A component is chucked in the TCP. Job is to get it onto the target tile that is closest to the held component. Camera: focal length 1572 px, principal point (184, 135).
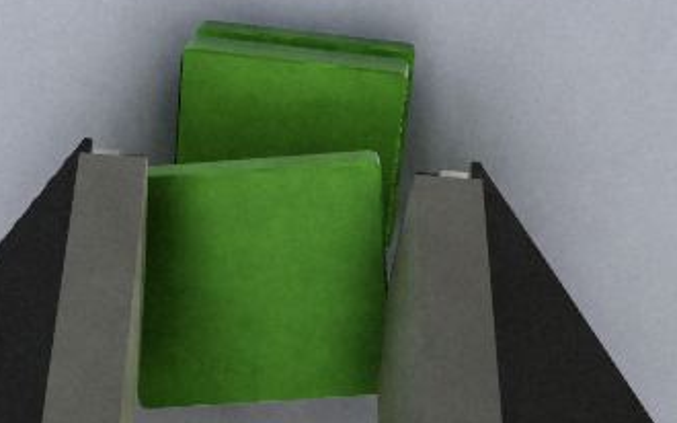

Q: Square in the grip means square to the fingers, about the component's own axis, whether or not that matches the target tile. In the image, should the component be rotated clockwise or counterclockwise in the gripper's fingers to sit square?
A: clockwise

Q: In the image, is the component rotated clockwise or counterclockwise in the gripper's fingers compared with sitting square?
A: counterclockwise

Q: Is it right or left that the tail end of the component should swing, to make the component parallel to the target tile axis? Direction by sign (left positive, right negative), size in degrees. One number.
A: +7.6

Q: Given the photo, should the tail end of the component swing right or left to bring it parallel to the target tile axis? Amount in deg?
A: left, 7.6°

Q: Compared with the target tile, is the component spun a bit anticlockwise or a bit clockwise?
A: anticlockwise

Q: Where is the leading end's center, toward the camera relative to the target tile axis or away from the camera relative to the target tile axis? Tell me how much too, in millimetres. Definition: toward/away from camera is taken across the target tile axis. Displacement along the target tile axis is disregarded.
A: away, 0.2 mm

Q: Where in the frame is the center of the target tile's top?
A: (283, 165)

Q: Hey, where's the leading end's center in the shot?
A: (255, 276)

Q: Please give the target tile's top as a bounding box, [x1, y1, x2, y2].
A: [167, 46, 408, 279]

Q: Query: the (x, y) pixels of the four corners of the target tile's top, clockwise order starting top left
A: (180, 46), (408, 72), (383, 279), (167, 251)

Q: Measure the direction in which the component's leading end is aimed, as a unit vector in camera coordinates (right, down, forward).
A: [0.04, -0.38, 0.92]

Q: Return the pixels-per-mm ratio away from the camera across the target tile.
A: 7.9

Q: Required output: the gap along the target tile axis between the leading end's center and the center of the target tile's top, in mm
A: 28.2 mm

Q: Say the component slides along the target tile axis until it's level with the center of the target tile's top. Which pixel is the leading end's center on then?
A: (287, 167)

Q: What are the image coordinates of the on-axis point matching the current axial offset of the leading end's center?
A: (250, 273)
